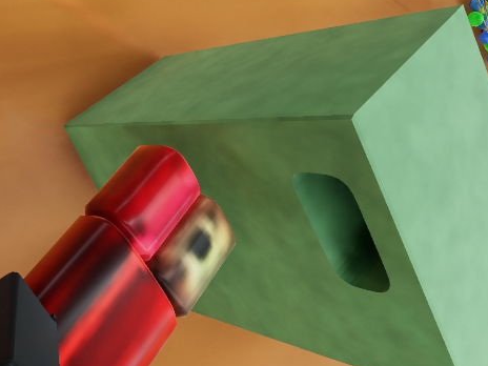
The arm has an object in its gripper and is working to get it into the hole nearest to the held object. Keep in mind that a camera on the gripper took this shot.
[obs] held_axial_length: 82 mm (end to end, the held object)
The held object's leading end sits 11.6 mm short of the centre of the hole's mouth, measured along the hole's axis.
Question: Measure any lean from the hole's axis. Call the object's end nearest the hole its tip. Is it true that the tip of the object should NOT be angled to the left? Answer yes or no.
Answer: yes
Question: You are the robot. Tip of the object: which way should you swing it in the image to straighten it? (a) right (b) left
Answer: a
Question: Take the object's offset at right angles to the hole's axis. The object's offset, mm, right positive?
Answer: -20.3 mm
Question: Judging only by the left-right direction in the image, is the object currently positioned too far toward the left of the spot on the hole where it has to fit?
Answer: Yes
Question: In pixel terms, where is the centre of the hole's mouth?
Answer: (340, 232)
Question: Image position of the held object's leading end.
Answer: (192, 190)
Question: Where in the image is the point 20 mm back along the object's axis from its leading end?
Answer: (115, 289)
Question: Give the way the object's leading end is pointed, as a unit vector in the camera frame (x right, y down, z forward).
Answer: [0.57, -0.57, 0.59]
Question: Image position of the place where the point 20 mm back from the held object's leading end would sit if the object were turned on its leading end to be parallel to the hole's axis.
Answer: (99, 273)
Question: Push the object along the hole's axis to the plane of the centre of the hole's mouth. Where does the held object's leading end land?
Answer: (237, 150)
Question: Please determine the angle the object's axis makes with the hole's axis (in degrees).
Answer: 9
